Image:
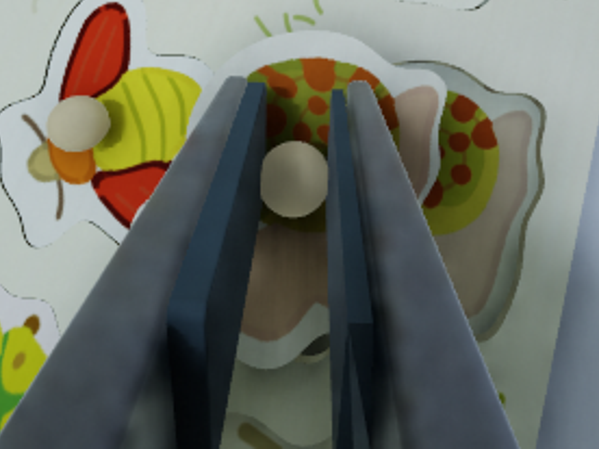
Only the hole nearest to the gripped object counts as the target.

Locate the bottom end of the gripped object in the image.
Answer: [286, 202]

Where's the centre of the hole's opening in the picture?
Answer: [403, 214]

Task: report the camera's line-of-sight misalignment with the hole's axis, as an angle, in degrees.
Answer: 8

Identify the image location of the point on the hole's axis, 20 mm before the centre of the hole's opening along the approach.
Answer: [410, 230]

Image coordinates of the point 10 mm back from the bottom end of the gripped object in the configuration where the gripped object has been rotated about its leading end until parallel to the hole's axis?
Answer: [275, 208]

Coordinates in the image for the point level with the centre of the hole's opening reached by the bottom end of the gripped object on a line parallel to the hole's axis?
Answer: [297, 196]

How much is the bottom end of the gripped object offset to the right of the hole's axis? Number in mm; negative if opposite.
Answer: -23.0

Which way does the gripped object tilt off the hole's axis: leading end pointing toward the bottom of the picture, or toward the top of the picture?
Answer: up

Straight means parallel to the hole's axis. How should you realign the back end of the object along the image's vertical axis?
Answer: Tilt it up

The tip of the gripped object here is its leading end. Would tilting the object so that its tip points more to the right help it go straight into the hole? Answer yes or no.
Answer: yes

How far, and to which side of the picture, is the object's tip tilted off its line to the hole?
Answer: 9° to the left

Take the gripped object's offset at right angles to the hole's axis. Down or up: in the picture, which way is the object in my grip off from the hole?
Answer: up

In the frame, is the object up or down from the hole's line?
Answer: It's up from the line in the frame.
